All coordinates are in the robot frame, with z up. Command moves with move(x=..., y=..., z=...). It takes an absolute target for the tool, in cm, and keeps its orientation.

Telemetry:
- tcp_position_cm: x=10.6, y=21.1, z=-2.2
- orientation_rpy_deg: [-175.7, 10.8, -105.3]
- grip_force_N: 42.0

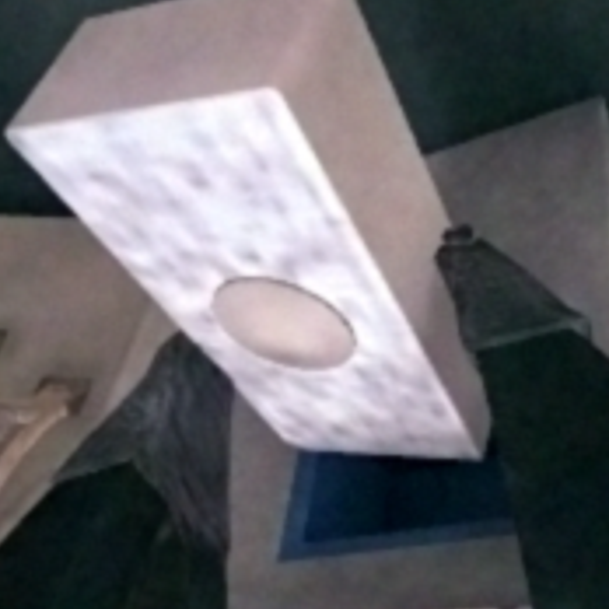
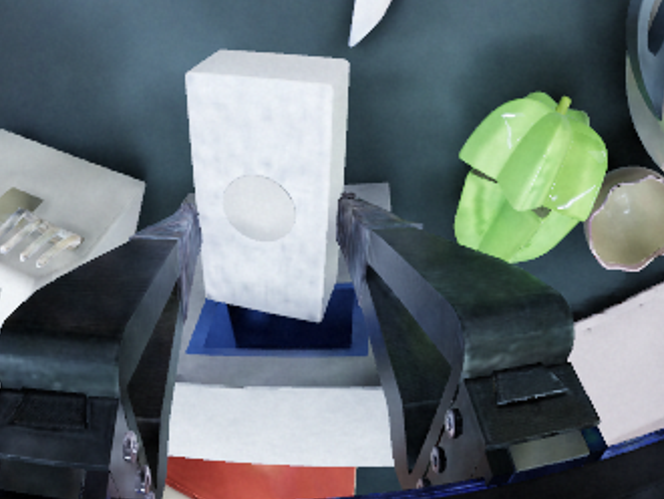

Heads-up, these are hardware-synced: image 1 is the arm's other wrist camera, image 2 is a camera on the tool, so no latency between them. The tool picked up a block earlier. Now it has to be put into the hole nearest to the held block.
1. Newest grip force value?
42.0 N
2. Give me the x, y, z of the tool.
x=10.6, y=21.1, z=-2.2
